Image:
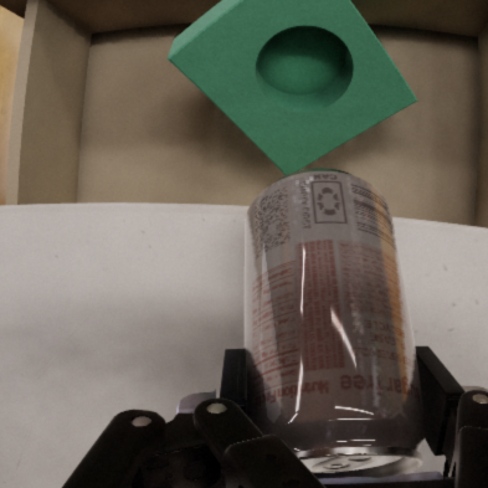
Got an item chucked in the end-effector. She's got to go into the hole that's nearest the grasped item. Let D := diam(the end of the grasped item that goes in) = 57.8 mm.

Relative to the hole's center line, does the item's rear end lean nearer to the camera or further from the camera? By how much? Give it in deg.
10° further
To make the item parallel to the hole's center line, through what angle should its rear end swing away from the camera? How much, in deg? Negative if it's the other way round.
-10
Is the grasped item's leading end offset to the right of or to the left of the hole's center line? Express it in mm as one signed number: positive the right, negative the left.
-9.4
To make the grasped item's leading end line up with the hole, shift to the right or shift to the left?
right
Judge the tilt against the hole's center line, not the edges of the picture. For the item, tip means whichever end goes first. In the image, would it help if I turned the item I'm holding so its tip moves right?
No
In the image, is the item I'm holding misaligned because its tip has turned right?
Yes
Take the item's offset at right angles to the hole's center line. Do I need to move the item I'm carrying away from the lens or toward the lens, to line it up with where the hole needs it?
I need to move it toward the lens.
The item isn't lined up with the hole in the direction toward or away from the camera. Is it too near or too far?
Too far
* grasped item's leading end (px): [316, 207]
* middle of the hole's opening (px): [304, 70]
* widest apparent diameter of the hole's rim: 98 px
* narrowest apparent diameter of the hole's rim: 86 px
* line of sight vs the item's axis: 50°
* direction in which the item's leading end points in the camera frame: [0.00, -0.91, 0.42]
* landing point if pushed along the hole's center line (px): [290, 77]
